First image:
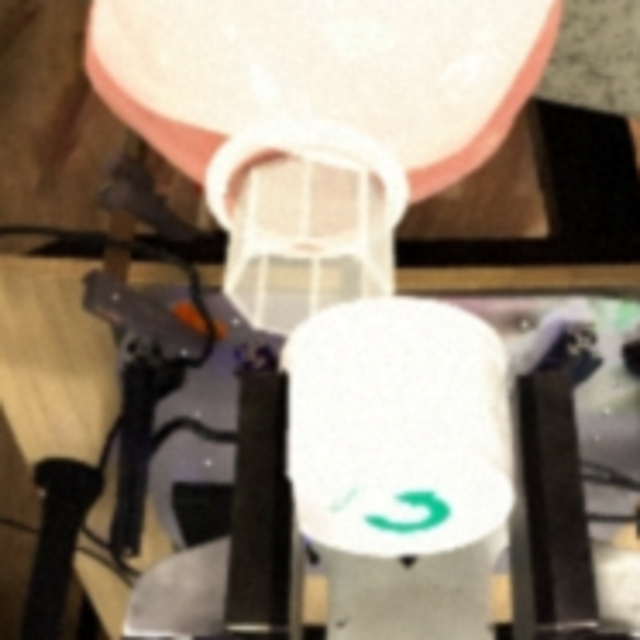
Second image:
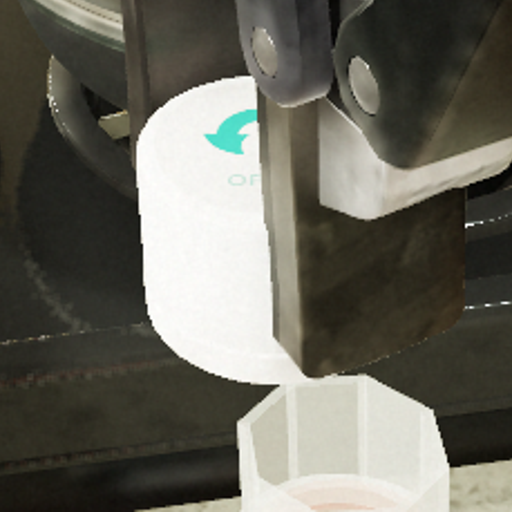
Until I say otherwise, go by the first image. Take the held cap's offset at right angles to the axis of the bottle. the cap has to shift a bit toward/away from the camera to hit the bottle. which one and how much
away, 2 mm
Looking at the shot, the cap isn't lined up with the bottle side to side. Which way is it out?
Right
